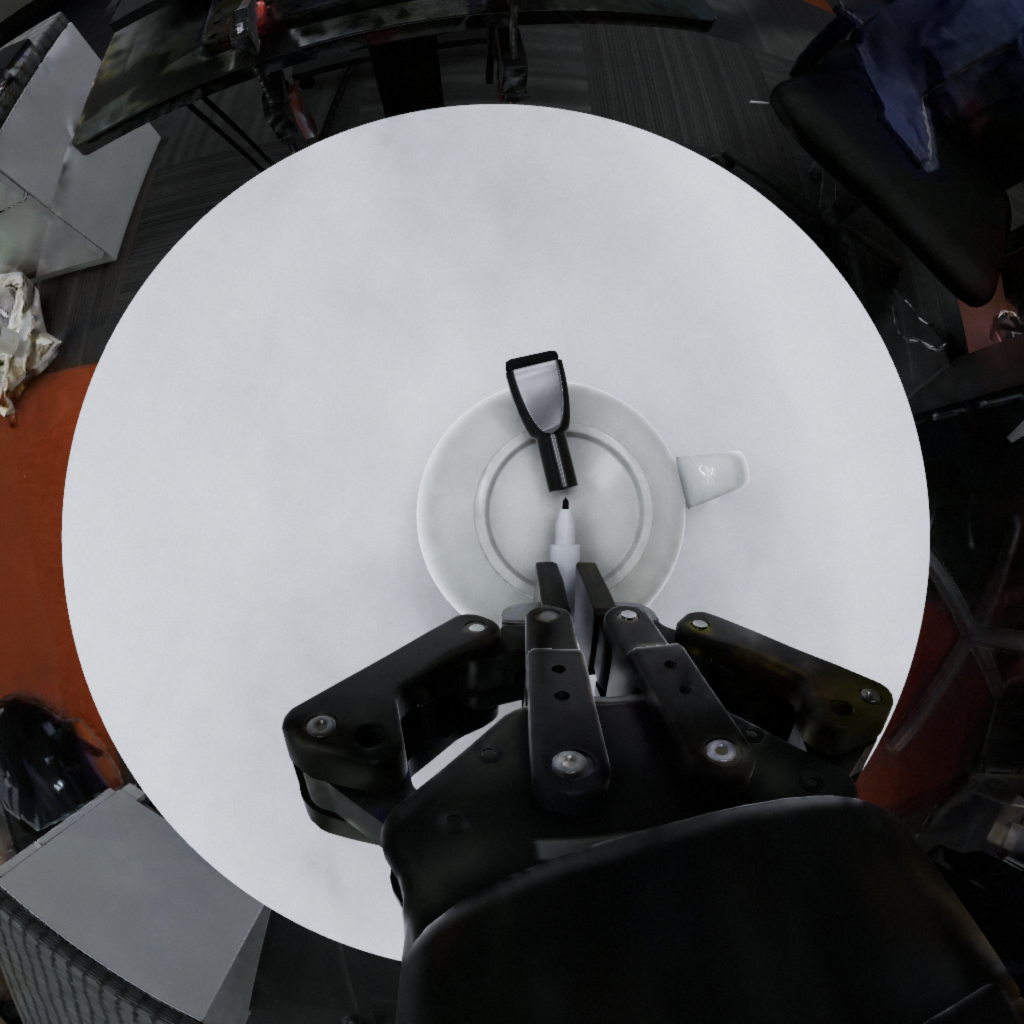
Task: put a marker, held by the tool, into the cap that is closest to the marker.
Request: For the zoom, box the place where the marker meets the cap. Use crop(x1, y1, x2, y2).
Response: crop(500, 440, 620, 560)
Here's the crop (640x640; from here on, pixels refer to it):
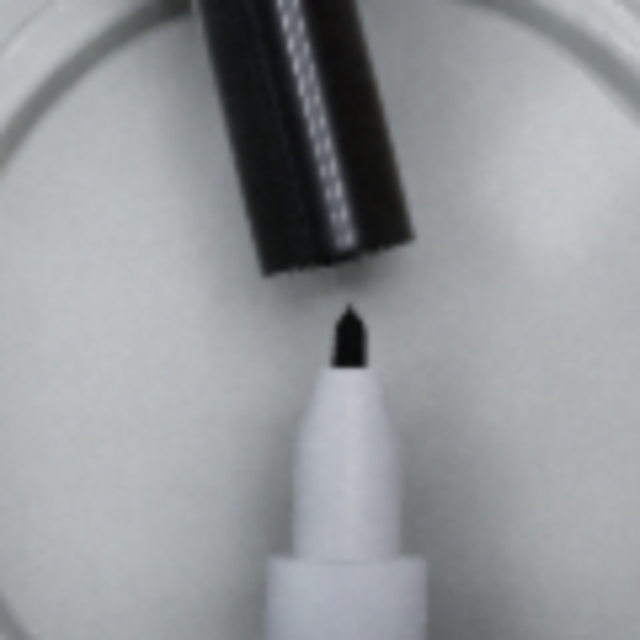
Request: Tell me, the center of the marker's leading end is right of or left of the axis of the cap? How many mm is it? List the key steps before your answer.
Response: Leading end at (350, 304), cap at (339, 261)
Gap along the axis ≈ 2.8 mm
Pushed straight in, it lands at (340, 261)
Its miss has a component of 0.7 px right
Scale that way ≈ 15.87 px/mm
Offset = 0.7 / 15.87 = 0.0 mm
Answer: 0.0 mm
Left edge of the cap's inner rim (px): (281, 274)
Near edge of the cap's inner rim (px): (338, 259)
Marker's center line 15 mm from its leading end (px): (346, 542)
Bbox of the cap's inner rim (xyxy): [281, 247, 396, 274]
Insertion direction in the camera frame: [-0.23, -0.97, 0.01]
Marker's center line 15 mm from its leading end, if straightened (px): (405, 535)
